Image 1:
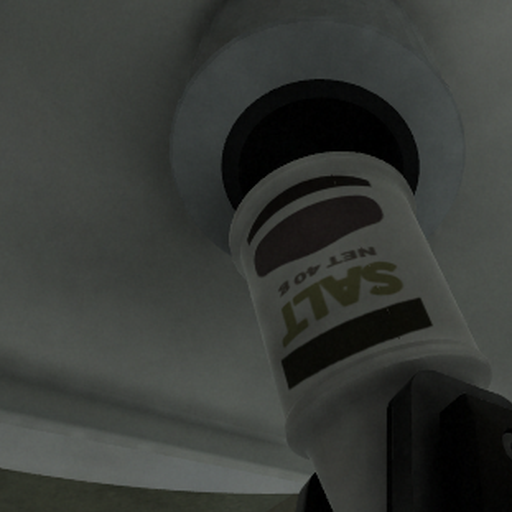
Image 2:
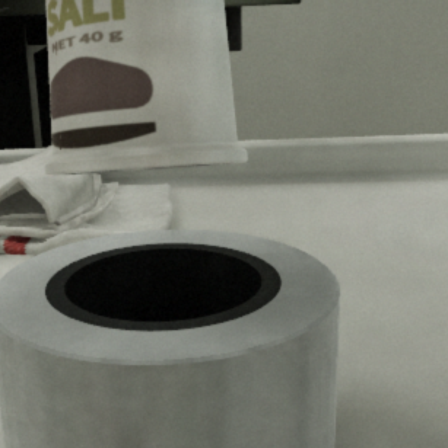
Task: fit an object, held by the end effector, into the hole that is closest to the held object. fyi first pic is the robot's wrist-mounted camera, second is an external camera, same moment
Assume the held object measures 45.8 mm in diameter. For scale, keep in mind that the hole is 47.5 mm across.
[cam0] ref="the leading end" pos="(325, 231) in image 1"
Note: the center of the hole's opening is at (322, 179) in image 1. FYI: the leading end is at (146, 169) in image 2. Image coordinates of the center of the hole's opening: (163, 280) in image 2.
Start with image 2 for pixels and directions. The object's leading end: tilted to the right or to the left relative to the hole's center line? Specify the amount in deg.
1° right
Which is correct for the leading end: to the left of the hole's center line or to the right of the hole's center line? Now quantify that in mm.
2.6 mm left
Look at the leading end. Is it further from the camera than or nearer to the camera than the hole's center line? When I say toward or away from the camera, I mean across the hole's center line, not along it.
nearer
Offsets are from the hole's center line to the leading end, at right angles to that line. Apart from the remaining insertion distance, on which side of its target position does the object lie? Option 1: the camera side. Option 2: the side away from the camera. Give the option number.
1
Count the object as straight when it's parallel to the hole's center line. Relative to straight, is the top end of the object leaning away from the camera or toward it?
It leans 13 degrees away from the camera.
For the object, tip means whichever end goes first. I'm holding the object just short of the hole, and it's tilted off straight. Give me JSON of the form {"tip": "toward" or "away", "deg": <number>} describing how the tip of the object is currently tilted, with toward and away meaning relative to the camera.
{"tip": "toward", "deg": 13}
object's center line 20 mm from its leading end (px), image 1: (348, 293)
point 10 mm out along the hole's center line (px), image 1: (324, 200)
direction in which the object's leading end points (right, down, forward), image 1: [-0.30, -0.77, 0.56]
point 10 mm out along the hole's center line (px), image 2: (161, 241)
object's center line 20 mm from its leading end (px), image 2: (140, 80)
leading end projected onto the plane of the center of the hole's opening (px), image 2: (152, 284)
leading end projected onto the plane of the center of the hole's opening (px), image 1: (320, 169)
